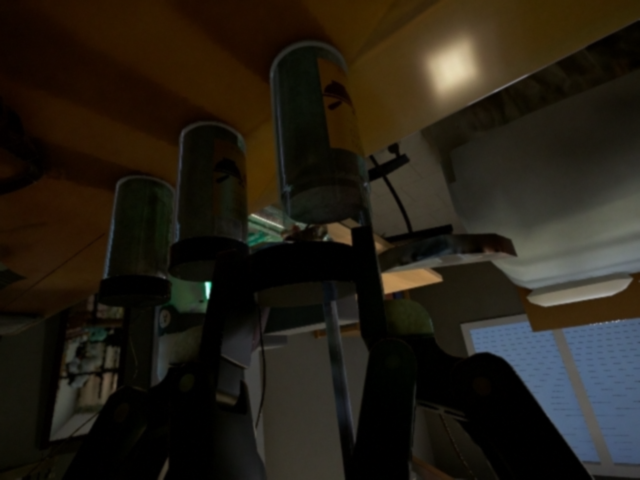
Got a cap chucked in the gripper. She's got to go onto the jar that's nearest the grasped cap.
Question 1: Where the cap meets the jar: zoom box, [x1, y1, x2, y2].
[160, 100, 470, 410]
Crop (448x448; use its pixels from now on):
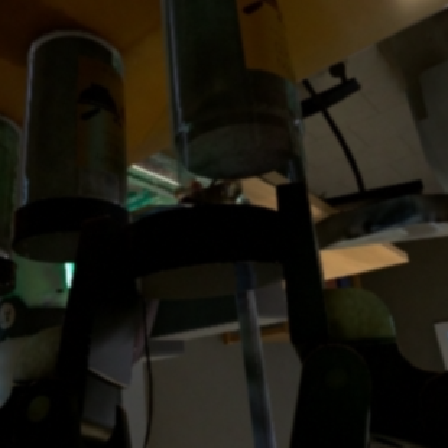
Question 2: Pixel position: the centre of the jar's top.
(240, 155)
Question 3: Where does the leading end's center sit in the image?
(204, 233)
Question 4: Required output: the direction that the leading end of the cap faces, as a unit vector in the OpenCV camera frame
[-0.11, -0.93, 0.35]
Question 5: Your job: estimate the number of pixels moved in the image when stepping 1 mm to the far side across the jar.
1.5
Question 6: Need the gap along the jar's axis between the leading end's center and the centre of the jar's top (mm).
28 mm
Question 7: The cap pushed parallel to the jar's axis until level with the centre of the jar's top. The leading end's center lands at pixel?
(195, 140)
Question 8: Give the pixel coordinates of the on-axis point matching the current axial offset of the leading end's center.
(251, 241)
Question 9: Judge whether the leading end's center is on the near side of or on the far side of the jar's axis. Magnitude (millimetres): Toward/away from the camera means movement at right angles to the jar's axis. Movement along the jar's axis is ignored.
near side, 12 mm
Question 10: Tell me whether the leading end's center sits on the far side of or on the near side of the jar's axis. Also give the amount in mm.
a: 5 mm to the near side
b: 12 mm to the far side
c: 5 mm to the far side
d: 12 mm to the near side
d
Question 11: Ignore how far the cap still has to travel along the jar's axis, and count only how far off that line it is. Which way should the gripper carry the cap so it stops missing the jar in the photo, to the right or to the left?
It should carry it to the right.
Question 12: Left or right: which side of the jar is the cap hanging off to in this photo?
left
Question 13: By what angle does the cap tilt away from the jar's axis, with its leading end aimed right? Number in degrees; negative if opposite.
0
